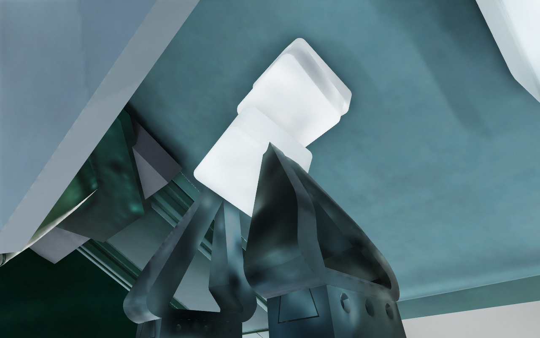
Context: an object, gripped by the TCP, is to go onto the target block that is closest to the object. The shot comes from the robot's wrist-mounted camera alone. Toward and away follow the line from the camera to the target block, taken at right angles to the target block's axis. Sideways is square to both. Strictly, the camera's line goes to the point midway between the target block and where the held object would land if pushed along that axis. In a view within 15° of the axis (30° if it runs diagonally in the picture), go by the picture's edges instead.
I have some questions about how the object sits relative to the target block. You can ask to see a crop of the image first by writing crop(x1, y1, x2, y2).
crop(180, 0, 430, 250)
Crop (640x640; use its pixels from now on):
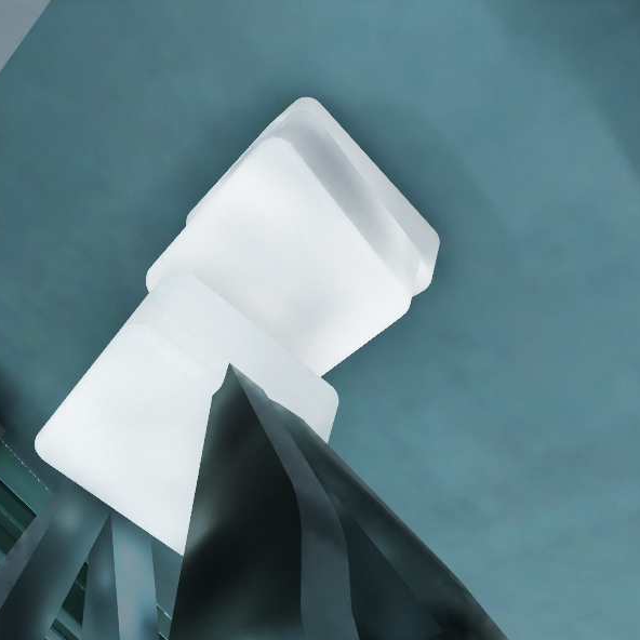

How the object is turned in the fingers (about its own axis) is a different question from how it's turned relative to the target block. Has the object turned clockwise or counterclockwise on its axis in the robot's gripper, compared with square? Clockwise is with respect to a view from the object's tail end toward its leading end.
counterclockwise

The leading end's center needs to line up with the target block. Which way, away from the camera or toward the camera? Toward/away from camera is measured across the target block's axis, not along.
toward

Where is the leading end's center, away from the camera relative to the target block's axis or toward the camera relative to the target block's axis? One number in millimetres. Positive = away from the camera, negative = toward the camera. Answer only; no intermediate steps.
23

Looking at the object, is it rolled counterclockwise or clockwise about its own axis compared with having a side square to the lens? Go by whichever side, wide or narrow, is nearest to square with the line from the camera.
clockwise

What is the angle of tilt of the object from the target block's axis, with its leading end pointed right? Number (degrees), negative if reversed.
-2

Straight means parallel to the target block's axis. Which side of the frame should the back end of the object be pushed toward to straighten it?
Left

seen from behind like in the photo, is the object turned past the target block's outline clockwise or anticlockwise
anticlockwise

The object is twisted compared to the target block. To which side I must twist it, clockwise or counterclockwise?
Clockwise
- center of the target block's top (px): (270,290)
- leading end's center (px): (203,392)
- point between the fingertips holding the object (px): (175,402)
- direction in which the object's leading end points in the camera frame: [0.27, -0.59, 0.76]
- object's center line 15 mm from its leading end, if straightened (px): (177,434)
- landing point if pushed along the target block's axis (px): (214,374)
